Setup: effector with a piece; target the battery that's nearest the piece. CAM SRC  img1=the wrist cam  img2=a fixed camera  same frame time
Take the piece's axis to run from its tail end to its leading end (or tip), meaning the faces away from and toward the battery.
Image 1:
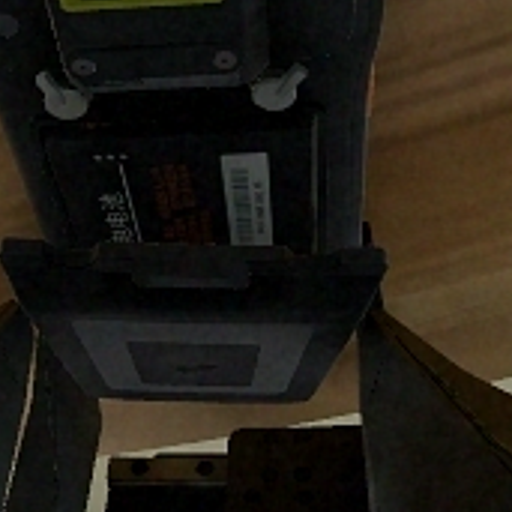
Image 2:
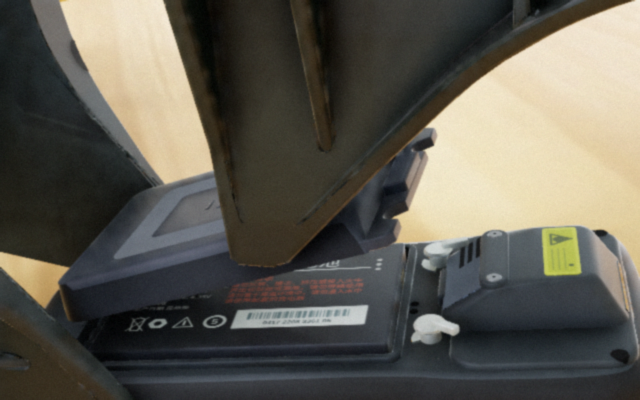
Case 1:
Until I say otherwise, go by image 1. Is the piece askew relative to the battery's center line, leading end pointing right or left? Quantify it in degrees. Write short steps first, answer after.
Leading end at [196, 323]
10 mm back along its center line: [194, 373]
If it were straight, that would be at [194, 369]
The difference has a component of 0.7 px right
At about 5.25 px/mm, that's 0.7 / 5.25 = 0.1 mm
Its tail end leans asin(0.1 / 10) = 1° that way, so its leading end points left
So: left, 1°
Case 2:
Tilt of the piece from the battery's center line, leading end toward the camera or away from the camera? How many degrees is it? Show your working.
If it were straight, the piece would be seen about 61° from end-on
It's seen about 75° from end-on
Its tail end leans 75 - 61 = 14° away from the camera, so its leading end points toward the camera
So: toward, 14°
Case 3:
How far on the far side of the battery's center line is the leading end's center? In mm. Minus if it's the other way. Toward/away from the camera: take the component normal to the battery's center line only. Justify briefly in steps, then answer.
Image 1: leading end at [196, 323], battery at [195, 252]
Image 2: leading end at [248, 229], battery at [253, 292]
Let g be the gap along the axis, d the offset away from image 1's camera, and s the offset to the right in image 1
s ≈ 0.7 mm
In image 1 it looks 14.0 mm out along the axis: 0.83 g + 0.56 d = 14.0
In image 2 it looks 1.7 mm across the axis (right is positive): -0.91 d - 0.41 s = 1.7
Solving: g = 18.3 mm, d = -2.2 mm
So: -2.2
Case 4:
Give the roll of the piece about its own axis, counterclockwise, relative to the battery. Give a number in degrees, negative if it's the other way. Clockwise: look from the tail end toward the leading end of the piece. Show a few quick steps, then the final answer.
Across its leading end, its midline runs from [44, 317] to [348, 325]
Matched to the battery, that would run from [48, 321] to [349, 321]
So it's rolled about 6° clockwise
So: -6
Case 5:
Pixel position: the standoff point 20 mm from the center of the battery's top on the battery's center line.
[191, 335]
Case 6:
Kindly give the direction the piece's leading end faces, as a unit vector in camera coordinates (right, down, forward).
[0.01, -0.88, 0.48]
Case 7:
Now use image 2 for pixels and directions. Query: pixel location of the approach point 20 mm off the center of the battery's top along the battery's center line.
[239, 222]
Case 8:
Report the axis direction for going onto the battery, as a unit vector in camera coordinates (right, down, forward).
[0.14, 0.90, 0.41]
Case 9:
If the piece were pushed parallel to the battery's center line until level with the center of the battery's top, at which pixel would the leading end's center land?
[260, 294]
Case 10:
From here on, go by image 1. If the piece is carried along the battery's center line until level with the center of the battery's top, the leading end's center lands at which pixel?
[199, 246]
